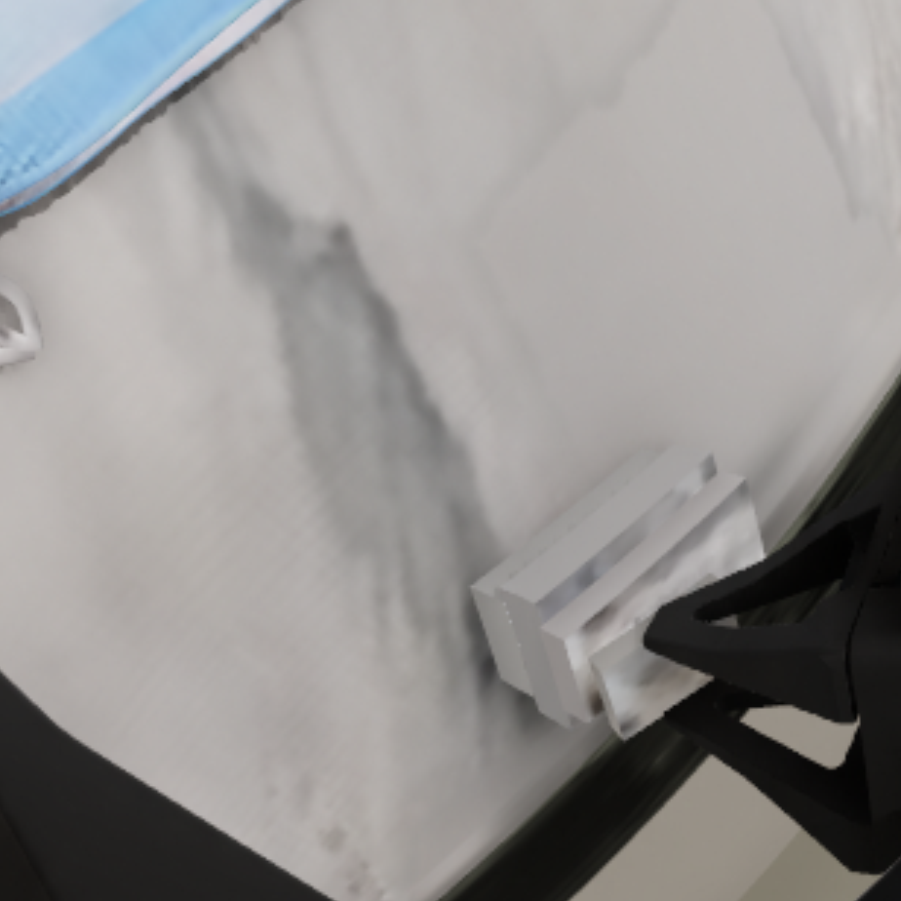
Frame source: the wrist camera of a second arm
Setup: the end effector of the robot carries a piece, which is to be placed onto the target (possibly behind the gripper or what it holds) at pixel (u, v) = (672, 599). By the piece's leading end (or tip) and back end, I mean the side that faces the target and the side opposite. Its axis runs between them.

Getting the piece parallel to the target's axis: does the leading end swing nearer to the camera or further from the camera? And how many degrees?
nearer, 10°

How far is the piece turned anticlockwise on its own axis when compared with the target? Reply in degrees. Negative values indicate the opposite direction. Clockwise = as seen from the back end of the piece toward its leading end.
+3

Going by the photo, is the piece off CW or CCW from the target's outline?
It's off 3° CCW.

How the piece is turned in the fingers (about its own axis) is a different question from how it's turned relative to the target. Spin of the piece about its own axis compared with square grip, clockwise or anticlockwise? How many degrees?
anticlockwise, 1°

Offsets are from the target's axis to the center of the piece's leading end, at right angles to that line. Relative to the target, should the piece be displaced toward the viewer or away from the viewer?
Away from the viewer

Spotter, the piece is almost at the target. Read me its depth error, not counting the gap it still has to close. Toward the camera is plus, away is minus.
+4.4 mm

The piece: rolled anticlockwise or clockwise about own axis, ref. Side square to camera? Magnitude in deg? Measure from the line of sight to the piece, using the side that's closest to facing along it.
clockwise, 23°

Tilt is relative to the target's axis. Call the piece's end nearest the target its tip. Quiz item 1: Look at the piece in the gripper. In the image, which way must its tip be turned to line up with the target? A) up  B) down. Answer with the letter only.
B

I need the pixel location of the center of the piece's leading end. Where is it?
x=661, y=650

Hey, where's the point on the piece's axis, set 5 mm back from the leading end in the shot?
x=669, y=658

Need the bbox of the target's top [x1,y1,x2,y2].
[563, 476, 766, 724]

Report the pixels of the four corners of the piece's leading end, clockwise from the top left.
x=587, y=657, x=710, y=572, x=730, y=643, x=610, y=726

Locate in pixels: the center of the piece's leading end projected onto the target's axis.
x=689, y=605

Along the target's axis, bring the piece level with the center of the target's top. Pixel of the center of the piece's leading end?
x=645, y=643
